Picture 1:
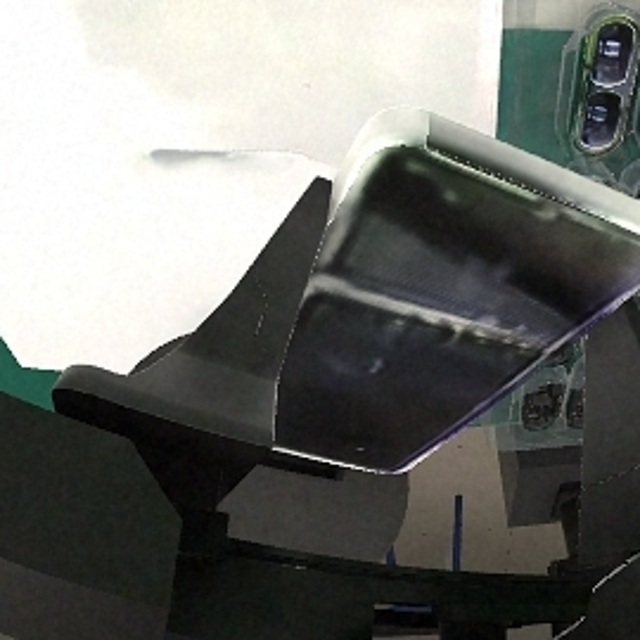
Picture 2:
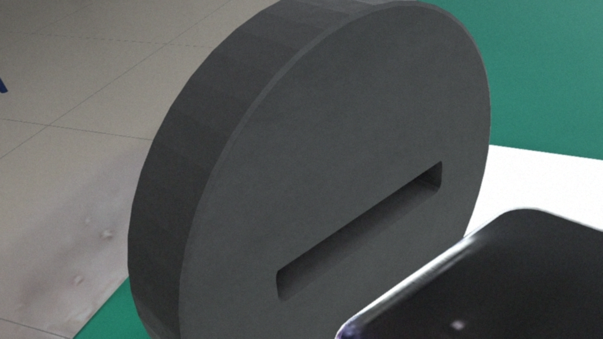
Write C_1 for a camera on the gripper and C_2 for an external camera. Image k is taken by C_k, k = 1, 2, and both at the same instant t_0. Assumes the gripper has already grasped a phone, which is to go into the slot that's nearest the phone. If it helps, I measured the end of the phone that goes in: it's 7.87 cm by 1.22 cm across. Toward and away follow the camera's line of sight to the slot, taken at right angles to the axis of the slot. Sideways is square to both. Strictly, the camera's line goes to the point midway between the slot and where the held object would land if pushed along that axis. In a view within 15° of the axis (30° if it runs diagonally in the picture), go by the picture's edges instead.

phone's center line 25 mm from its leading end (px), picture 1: (330, 425)
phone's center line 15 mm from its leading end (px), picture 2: (475, 301)
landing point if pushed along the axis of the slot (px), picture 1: (293, 479)
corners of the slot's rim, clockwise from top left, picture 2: (274, 272), (442, 159), (440, 189), (279, 305)
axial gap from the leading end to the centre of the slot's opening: 35 mm
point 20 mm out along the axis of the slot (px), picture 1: (269, 433)
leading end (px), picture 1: (311, 446)

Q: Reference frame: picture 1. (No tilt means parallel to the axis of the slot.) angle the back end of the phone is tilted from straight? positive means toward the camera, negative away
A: +6.0°

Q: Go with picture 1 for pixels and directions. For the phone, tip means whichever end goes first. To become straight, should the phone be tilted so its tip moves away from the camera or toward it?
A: It should be tilted so its tip moves toward the camera.
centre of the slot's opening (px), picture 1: (261, 452)

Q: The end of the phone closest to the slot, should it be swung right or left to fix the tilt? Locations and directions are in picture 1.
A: It should be swung right.

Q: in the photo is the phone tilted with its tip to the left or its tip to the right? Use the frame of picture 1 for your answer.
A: left

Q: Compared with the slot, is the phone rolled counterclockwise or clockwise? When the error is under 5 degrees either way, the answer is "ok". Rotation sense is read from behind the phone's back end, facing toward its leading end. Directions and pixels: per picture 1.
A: ok

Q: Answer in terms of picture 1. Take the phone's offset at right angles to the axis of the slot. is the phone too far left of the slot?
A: no

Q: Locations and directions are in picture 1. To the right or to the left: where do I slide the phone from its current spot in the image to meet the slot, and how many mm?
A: To the left, 18 mm
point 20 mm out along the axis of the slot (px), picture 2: (417, 252)
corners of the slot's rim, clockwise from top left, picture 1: (178, 419), (345, 457), (344, 481), (173, 444)
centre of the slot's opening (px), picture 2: (368, 225)

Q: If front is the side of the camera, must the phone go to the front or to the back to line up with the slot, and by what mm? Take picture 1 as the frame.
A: To the back, 6 mm.

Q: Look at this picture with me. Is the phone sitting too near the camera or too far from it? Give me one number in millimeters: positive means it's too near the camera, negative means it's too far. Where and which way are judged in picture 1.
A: +6 mm
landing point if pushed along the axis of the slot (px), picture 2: (333, 222)
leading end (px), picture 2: (428, 277)
